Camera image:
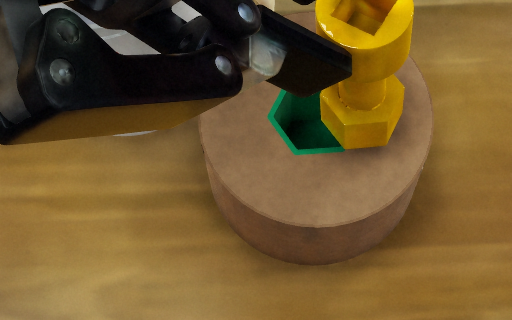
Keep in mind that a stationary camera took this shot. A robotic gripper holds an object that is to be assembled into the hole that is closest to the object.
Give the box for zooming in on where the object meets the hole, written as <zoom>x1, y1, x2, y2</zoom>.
<zoom>190, 0, 480, 290</zoom>
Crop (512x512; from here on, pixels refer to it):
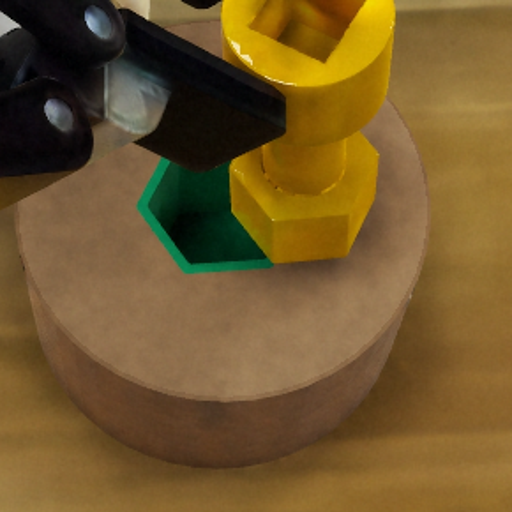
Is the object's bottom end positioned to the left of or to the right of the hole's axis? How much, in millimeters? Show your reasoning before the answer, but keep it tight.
Lower end at (302, 205), hole at (221, 201)
Gap along the axis ≈ 2.0 mm
Pushed straight in, it lands at (301, 209)
Its miss has a component of 80.6 px to the right
Scale that way ≈ 4.99 px/mm
Offset = 80.6 / 4.99 = 16.2 mm
Final answer: 16.2 mm right
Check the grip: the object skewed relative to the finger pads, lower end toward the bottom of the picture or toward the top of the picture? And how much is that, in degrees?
1 deg down
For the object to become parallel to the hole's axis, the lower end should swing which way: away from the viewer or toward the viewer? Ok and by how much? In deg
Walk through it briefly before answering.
If it were straight, the object would be seen about 24° from end-on
It's seen about 29° from end-on
Its rear end leans 29 - 24 = 5° away from the viewer, so its lower end points toward the viewer
Final answer: 5 deg away
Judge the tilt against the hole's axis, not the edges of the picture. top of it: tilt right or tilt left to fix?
right
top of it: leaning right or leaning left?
left
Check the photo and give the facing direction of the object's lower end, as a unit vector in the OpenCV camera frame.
[0.09, 0.44, 0.89]
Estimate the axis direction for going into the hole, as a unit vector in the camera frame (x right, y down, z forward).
[0.03, 0.36, 0.93]
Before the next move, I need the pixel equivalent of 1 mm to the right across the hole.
5.0
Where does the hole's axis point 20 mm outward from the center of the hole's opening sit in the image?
(224, 158)
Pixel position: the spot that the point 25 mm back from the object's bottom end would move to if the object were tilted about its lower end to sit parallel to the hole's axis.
(312, 151)
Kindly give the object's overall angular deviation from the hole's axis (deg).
6
